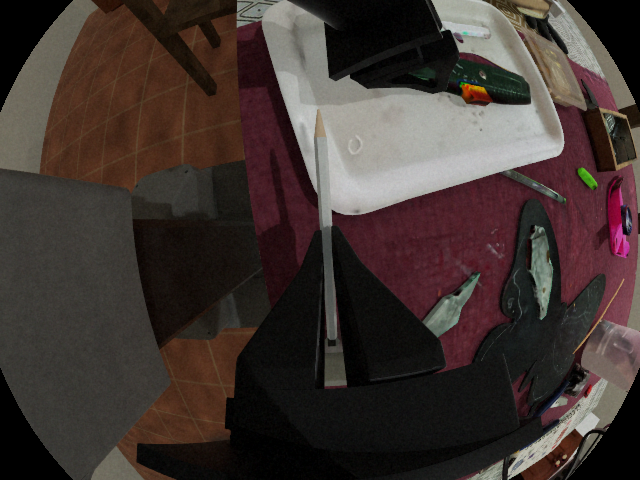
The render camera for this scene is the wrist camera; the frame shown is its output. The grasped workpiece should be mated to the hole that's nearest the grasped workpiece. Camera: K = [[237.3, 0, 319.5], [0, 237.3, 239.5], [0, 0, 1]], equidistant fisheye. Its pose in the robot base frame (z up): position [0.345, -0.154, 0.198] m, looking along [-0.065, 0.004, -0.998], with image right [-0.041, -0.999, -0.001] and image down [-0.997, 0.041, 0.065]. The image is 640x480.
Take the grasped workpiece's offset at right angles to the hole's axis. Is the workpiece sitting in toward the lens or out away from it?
out
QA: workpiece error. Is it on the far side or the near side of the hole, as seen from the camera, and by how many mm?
Far side, 3.4 mm
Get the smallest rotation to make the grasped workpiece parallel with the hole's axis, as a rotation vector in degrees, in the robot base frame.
[0, 1, -1]
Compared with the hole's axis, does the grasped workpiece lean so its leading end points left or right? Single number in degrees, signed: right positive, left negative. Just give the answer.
+1
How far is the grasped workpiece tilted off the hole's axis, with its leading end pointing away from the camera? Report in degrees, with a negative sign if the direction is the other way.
+1
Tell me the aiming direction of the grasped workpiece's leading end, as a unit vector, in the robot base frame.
[-0.97, -0.03, -0.25]
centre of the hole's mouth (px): [331, 341]
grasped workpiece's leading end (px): [332, 336]
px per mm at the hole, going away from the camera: 1.1
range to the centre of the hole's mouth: 15.0 cm
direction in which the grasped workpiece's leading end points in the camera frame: [0.07, 0.95, 0.31]
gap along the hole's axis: 0.6 mm
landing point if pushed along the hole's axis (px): [332, 337]
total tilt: 2°
